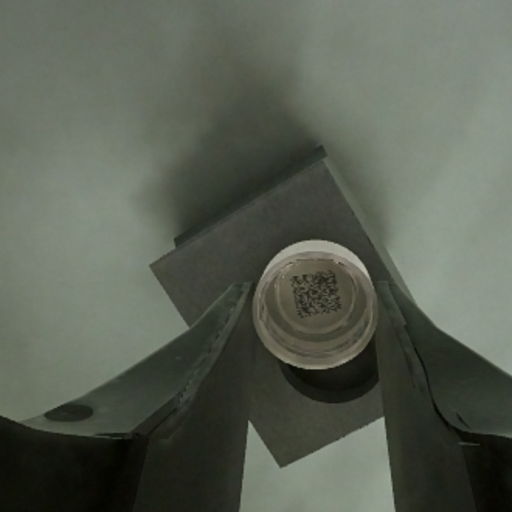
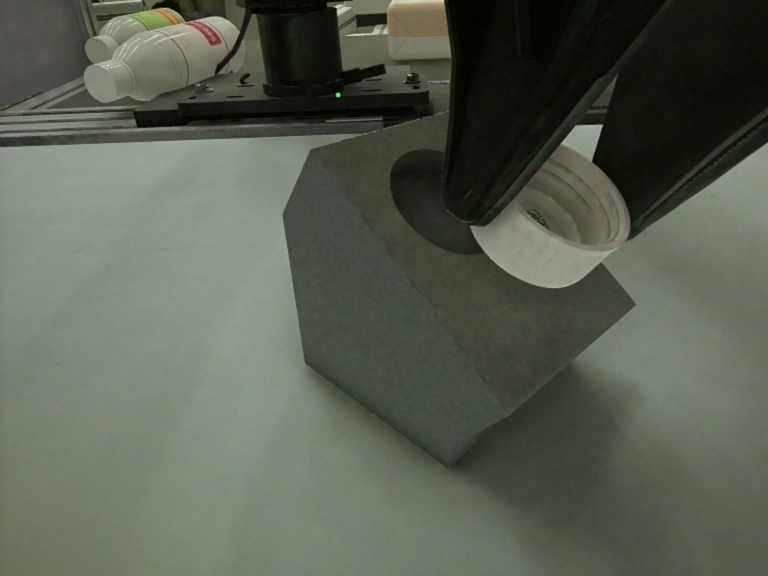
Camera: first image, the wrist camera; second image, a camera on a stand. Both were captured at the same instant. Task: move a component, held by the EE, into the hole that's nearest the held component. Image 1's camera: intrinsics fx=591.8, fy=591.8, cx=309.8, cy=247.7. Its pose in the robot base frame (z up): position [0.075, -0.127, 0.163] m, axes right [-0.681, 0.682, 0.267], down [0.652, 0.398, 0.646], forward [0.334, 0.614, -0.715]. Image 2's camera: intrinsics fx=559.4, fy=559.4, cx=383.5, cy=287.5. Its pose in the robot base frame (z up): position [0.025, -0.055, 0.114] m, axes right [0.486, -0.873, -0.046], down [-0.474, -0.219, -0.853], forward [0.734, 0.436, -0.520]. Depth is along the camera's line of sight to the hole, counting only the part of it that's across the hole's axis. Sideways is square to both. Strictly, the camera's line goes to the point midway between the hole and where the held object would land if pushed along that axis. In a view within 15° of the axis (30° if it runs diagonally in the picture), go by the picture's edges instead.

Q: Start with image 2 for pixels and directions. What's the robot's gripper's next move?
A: Swing the component's back end 5.1° to the right, pivoting on its leading end. Move the component 18.8 mm to the left and 14.4 mm further from the camera. Then slide it straight in.
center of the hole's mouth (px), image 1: (332, 351)
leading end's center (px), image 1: (316, 292)
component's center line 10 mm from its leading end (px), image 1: (315, 306)
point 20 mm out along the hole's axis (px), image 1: (328, 378)
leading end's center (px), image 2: (526, 234)
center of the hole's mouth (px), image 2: (449, 199)
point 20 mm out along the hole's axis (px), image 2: (491, 146)
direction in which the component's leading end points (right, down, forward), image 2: [-0.34, 0.55, 0.76]
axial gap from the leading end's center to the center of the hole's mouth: 18.9 mm
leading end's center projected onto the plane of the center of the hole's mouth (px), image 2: (479, 278)
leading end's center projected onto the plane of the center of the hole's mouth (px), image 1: (320, 275)
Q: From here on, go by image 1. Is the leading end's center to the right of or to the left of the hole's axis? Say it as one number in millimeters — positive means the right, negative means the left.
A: -7.4
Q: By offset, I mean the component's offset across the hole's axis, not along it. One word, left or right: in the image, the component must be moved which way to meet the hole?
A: right
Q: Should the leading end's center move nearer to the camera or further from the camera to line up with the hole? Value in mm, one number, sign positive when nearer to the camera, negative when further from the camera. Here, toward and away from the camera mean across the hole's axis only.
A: -22.5
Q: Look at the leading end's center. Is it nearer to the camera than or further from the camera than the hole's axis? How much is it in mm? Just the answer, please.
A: nearer, 22.5 mm
